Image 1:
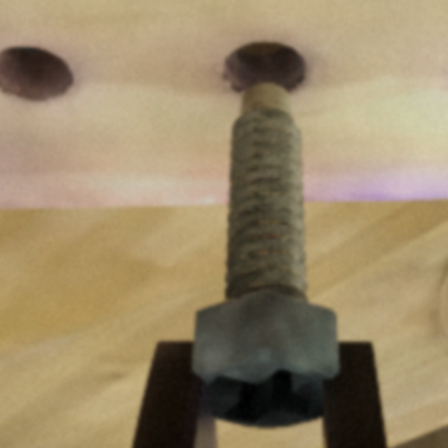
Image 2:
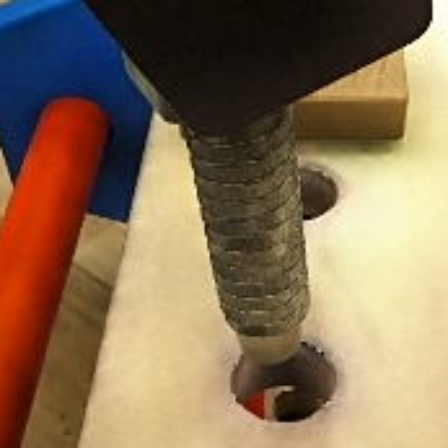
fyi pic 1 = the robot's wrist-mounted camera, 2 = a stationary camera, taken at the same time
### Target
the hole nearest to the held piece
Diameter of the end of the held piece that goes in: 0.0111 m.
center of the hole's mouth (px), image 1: (264, 70)
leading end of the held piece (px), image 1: (266, 98)
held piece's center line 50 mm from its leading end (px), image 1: (264, 390)
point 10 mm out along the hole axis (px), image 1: (265, 116)
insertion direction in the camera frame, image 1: [-0.02, -0.73, 0.69]
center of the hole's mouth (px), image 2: (283, 379)
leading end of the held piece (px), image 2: (271, 342)
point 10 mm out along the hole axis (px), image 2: (282, 330)
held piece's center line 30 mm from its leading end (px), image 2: (244, 162)
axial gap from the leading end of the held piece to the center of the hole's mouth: 7.5 mm
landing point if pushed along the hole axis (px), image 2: (272, 377)
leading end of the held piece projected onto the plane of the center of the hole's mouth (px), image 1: (265, 64)

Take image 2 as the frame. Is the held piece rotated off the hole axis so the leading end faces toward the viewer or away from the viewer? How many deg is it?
away, 1°

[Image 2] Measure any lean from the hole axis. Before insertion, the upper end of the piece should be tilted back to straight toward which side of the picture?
Right
